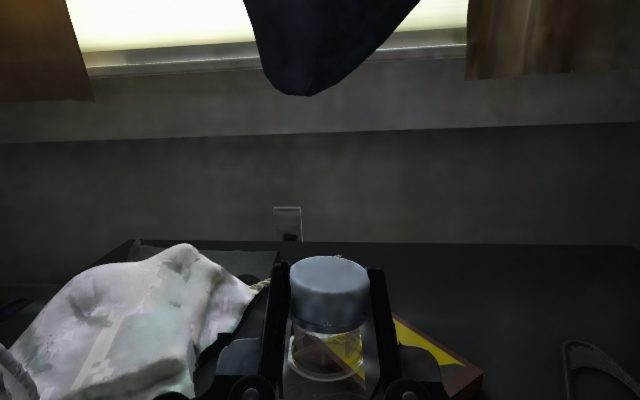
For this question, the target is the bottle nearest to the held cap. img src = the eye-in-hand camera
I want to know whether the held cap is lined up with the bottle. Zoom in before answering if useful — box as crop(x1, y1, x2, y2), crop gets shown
crop(270, 260, 390, 380)
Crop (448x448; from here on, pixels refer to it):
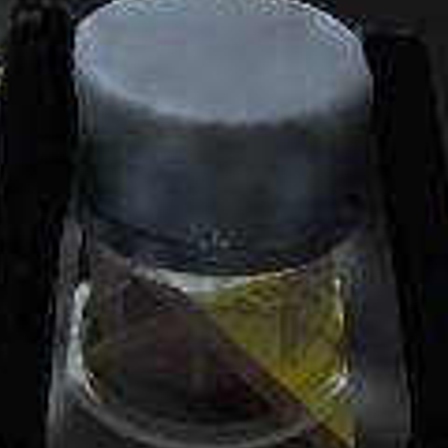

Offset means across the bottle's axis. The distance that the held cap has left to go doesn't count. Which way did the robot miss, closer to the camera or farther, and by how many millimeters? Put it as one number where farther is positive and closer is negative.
+1.5 mm

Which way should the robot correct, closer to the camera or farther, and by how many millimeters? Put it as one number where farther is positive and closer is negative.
-1.5 mm

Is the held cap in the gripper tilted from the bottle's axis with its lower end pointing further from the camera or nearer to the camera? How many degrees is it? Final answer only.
Nearer, 1 deg

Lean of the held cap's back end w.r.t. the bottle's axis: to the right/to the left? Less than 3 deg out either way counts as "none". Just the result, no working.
Right

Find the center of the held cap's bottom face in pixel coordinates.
[211, 182]

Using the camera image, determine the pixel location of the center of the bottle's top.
[208, 211]

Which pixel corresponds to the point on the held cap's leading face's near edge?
[216, 279]

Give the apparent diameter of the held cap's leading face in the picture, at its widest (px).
308 px

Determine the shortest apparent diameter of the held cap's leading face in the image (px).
173 px

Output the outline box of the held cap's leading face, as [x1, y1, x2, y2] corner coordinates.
[58, 104, 364, 279]

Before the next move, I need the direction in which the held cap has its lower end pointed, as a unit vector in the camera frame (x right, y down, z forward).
[-0.06, 0.96, 0.28]

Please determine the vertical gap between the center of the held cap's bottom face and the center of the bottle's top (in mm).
2.1 mm

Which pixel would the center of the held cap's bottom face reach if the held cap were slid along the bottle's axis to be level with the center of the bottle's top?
[212, 201]

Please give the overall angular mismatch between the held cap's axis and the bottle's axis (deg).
6 deg
